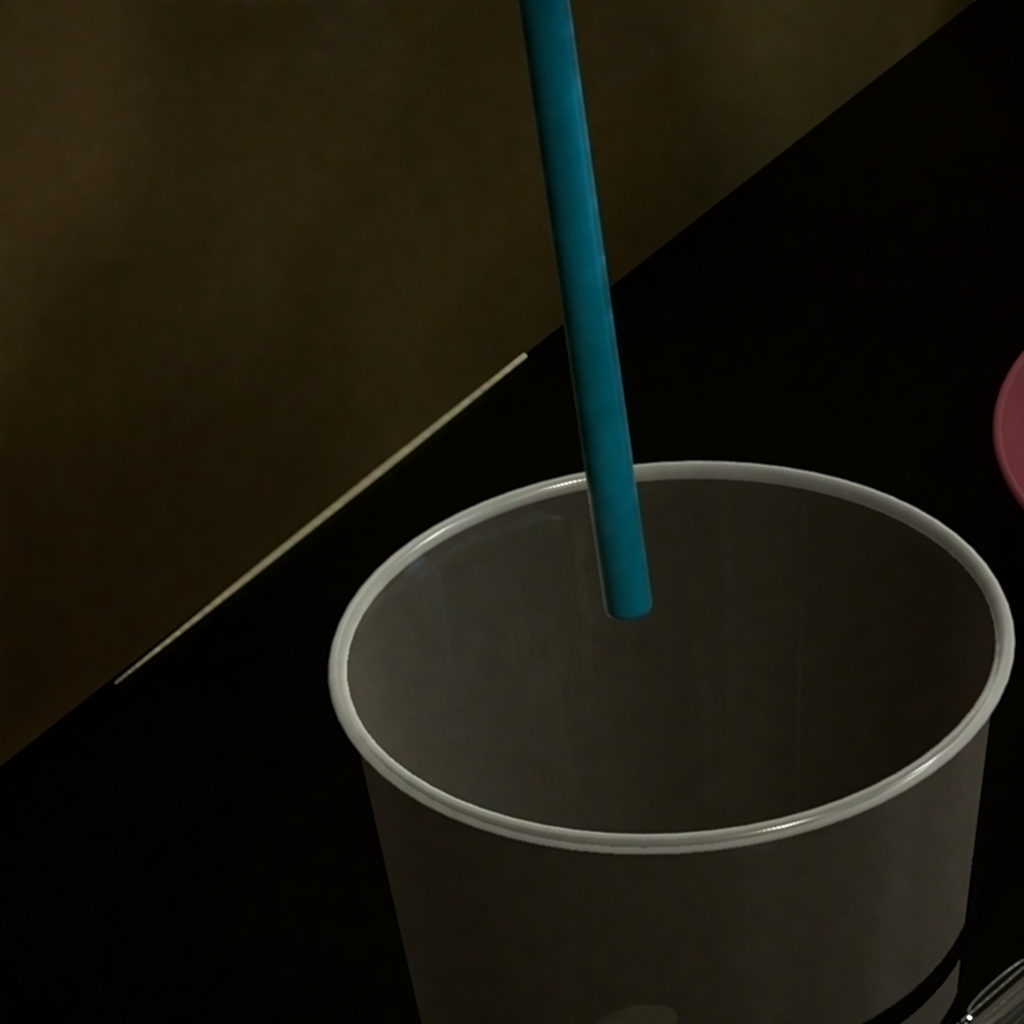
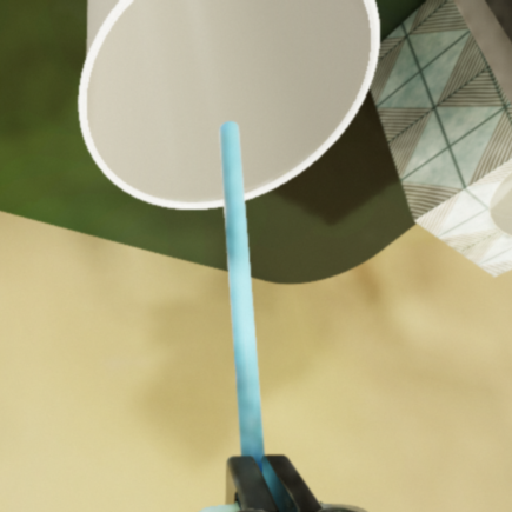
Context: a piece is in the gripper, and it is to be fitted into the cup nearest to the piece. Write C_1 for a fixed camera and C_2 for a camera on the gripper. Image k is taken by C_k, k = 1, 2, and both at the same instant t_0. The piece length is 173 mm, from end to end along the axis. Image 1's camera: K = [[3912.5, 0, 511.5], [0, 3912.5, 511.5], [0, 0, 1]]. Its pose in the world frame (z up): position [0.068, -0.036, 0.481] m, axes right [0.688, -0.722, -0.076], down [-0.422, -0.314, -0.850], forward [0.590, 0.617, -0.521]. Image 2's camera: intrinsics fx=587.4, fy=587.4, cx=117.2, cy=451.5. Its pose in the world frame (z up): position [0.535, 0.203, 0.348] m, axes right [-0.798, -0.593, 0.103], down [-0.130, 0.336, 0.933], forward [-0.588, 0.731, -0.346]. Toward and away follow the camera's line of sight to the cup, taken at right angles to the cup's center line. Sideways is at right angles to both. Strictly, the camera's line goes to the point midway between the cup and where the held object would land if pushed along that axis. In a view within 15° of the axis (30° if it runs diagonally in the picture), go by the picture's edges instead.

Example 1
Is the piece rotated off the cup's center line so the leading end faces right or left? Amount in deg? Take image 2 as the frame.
6.6° right
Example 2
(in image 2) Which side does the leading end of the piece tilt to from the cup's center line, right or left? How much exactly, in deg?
6.6° right
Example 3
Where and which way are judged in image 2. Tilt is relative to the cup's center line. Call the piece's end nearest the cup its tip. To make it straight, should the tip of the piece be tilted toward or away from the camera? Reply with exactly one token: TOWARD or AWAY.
AWAY
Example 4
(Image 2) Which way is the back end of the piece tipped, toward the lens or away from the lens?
Away from the lens
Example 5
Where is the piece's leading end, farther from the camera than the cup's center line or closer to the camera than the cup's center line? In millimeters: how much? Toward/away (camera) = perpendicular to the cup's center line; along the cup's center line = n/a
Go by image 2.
5.5 mm farther
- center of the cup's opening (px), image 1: (669, 636)
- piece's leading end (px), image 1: (629, 612)
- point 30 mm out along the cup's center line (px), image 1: (657, 456)
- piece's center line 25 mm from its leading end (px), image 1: (607, 454)
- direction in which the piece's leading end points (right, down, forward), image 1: [0.14, 0.89, 0.43]
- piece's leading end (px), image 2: (228, 127)
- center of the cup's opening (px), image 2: (225, 103)
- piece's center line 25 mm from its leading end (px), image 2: (233, 188)
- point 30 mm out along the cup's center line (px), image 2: (240, 171)
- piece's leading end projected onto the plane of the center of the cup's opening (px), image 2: (226, 116)
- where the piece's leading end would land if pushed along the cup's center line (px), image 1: (631, 641)
